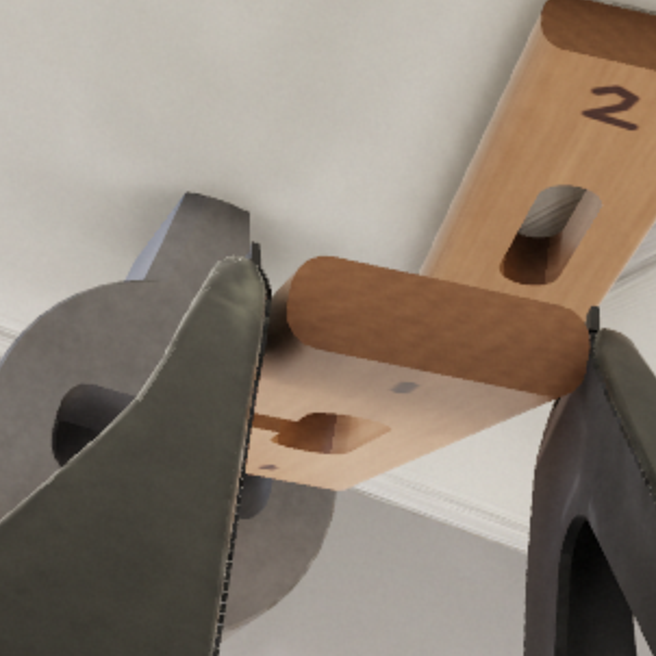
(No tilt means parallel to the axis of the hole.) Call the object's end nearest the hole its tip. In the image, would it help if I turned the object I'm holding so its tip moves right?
No
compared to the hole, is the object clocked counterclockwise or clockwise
counterclockwise
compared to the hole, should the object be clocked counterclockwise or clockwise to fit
clockwise
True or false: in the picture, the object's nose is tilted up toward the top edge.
True
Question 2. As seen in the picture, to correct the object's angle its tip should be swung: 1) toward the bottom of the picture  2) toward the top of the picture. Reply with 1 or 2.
1
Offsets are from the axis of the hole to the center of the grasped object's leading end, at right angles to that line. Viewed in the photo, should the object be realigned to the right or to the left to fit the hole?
Left
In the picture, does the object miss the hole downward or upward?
It misses downward in the picture.
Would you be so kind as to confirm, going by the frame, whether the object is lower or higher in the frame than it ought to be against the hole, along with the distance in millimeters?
Lower, 5 mm
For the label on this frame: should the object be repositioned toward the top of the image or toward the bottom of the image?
Top
